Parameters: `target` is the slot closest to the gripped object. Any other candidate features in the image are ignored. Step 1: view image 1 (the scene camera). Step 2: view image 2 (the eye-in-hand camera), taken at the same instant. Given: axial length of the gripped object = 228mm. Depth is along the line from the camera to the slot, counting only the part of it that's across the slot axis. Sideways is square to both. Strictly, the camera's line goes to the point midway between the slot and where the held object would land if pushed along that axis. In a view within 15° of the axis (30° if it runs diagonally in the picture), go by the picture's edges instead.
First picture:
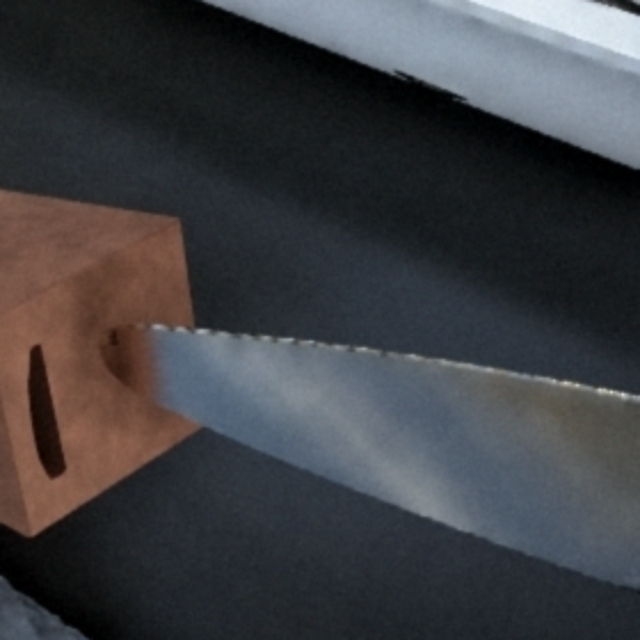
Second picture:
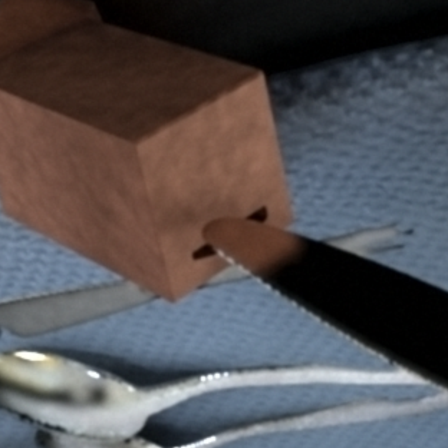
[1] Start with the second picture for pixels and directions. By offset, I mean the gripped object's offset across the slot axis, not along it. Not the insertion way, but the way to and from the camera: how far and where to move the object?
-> 10.2 mm farther from the camera
